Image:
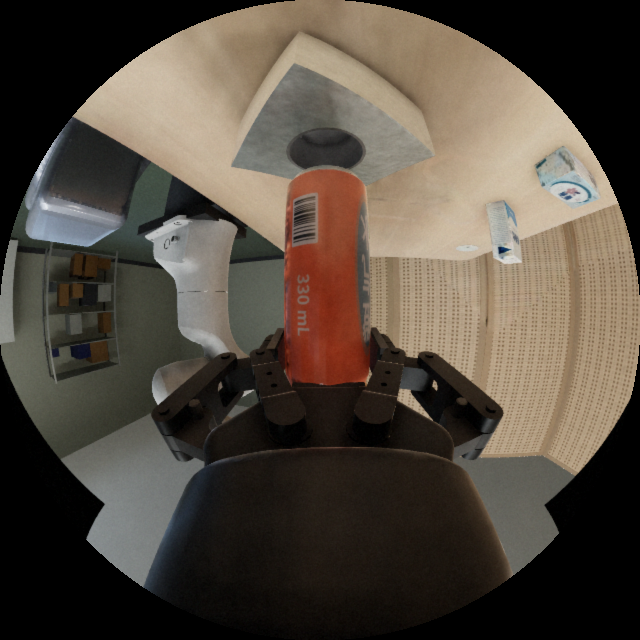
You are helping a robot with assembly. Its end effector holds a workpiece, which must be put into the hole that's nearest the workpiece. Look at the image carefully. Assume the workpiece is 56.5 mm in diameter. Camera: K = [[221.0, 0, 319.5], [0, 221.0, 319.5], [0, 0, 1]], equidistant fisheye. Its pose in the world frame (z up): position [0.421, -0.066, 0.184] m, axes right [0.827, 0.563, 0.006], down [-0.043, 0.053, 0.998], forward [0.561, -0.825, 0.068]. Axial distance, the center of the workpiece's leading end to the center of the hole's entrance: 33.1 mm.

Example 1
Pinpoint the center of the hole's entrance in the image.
x=326, y=153
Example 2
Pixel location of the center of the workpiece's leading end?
x=326, y=183
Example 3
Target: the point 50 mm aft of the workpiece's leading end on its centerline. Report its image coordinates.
x=327, y=246
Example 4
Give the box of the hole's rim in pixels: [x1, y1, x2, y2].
[289, 129, 362, 172]
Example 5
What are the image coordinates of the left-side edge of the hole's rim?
x=289, y=155
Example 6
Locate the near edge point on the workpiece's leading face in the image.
x=325, y=164
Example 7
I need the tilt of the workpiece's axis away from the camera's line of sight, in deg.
58 degrees
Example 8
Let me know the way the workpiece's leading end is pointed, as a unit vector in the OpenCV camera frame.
[0.00, -1.00, -0.05]
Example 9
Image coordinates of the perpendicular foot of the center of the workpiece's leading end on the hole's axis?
x=326, y=185
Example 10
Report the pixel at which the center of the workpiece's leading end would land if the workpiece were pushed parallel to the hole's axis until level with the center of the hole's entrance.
x=325, y=150
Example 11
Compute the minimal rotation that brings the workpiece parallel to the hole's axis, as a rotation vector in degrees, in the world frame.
[1, 1, 0]
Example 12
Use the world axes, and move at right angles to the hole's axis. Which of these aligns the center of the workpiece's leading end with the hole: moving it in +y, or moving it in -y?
-y
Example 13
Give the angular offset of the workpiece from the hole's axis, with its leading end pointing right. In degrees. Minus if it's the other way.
0
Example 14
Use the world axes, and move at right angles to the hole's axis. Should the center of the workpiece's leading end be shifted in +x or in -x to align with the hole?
+x
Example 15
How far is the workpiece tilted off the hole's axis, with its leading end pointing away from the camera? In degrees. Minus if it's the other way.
1
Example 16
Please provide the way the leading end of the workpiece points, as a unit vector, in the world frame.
[0.01, -0.01, -1.00]
